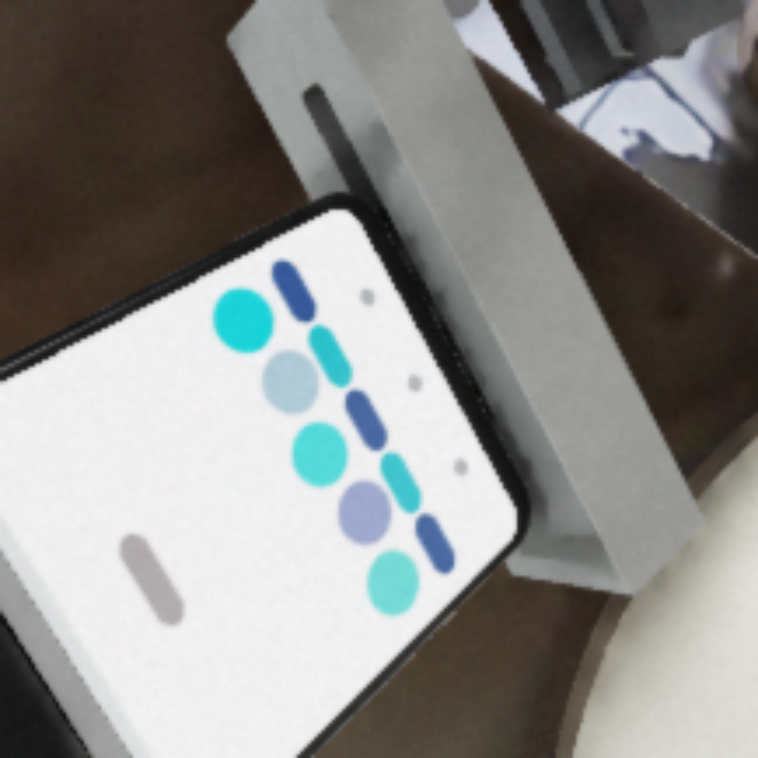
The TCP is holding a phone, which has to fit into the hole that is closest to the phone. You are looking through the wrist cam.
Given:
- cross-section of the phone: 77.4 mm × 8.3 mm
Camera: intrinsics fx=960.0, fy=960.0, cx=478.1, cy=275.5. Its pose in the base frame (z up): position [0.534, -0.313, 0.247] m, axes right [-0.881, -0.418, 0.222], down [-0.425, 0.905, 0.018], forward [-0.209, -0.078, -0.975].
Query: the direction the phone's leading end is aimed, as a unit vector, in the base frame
[-0.50, -0.70, -0.51]
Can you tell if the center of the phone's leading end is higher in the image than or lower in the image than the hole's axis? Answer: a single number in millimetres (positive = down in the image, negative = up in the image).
+20.2
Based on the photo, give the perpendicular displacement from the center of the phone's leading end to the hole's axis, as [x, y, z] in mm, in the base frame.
[16.8, -10.4, -4.4]
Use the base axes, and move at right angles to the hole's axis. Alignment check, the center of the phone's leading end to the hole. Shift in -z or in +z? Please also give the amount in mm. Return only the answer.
-z, 4.4 mm
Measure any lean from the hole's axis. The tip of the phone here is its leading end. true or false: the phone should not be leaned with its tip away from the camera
true
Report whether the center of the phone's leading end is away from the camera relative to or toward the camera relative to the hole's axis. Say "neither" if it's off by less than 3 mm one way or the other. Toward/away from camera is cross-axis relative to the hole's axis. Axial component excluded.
neither
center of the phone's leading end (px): (445, 356)
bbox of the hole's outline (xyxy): [302, 83, 497, 432]
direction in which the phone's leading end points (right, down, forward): [0.62, -0.43, 0.66]
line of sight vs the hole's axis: 61 degrees
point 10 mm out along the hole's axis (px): (362, 286)
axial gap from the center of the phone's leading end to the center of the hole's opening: 3.6 mm
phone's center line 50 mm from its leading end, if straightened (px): (228, 499)
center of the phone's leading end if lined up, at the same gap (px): (388, 271)
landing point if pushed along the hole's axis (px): (458, 347)
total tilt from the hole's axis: 9 degrees
